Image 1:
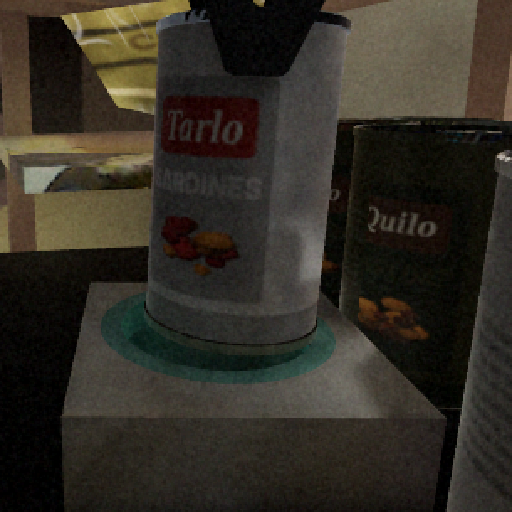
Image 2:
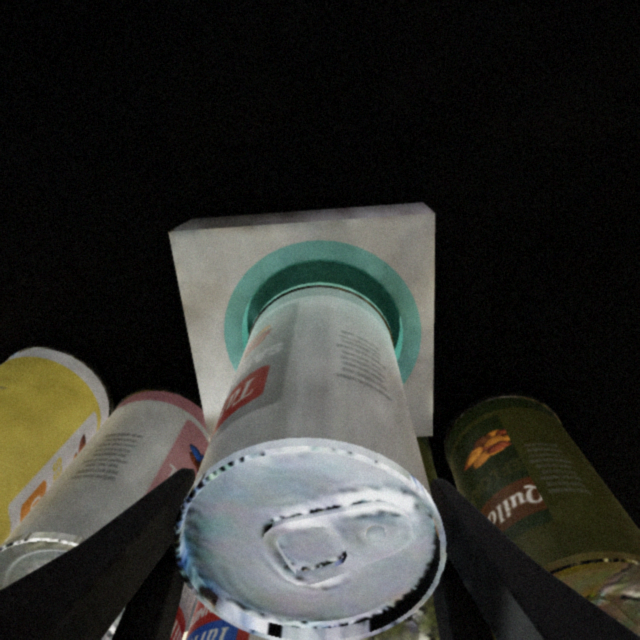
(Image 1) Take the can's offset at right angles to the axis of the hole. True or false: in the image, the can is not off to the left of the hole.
True
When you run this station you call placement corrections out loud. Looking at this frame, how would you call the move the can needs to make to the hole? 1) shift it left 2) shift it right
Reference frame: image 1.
1
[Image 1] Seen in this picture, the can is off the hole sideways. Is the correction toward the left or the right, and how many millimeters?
Toward the left, 4.3 mm
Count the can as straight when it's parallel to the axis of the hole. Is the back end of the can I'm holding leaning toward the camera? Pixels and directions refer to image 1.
No.
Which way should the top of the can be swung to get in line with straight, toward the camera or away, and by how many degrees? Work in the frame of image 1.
Toward the camera, 2°
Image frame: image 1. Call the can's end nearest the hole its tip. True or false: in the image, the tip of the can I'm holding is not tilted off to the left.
False
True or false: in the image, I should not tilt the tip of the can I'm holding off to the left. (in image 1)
True
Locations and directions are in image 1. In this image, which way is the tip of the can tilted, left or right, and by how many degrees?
Left, 2 degrees
